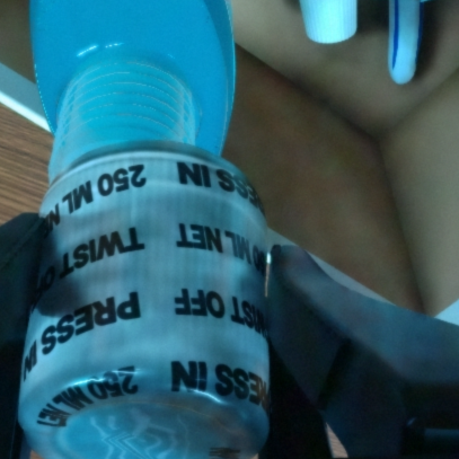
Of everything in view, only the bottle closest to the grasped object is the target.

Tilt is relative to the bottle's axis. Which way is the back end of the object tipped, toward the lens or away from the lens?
Away from the lens
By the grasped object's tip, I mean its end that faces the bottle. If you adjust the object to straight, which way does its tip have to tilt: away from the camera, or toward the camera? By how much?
Away from the camera, 13.4 degrees
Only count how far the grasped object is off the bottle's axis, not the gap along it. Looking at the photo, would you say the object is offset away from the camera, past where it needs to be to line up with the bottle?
No
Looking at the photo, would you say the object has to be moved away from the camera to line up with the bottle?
Yes
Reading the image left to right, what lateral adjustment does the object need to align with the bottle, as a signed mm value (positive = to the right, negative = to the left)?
-5.3 mm
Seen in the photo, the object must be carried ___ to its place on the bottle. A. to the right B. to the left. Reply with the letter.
B
